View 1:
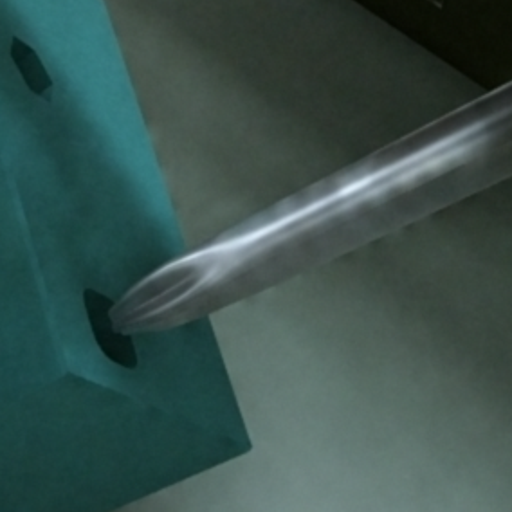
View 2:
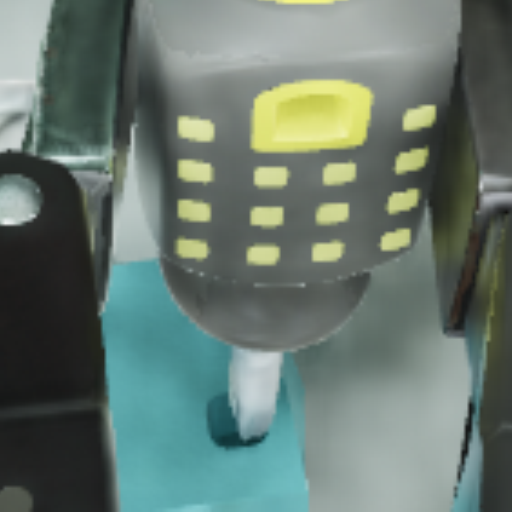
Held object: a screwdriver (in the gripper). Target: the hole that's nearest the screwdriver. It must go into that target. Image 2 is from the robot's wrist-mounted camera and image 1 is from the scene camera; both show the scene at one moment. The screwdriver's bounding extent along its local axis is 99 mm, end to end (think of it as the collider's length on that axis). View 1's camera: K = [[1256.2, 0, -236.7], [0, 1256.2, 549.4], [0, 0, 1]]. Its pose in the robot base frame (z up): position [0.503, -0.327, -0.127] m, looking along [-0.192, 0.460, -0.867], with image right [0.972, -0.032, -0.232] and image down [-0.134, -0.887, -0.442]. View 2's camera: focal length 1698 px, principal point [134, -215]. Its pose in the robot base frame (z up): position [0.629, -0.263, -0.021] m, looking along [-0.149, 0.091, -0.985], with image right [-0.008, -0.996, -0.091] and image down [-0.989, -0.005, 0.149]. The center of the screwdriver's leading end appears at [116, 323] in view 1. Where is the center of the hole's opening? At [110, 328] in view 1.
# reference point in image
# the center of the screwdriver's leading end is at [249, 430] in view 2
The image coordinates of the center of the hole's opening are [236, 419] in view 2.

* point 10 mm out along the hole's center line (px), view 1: [208, 275]
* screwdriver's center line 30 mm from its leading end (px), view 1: [467, 148]
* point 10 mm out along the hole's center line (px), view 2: [235, 379]
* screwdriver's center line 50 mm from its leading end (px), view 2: [269, 209]
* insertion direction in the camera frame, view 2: [0.06, 0.75, 0.66]
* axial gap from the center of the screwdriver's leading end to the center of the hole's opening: 1.9 mm
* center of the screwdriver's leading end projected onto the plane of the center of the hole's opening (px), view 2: [249, 438]
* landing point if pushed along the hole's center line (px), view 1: [98, 333]
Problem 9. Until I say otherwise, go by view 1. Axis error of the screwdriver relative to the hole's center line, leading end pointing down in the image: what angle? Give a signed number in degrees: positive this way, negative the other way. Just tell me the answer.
-2
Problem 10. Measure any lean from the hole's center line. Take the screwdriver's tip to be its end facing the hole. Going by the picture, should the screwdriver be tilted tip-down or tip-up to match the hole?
tip-down
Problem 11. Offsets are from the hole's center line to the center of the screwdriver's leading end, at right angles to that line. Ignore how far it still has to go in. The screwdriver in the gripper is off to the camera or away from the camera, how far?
To the camera, 3.0 mm.
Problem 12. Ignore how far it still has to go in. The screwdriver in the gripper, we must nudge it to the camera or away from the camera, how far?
Away from the camera, 3.0 mm.
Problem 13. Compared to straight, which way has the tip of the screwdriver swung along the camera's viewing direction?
Away from the camera
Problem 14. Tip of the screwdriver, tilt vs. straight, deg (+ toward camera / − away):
-3°
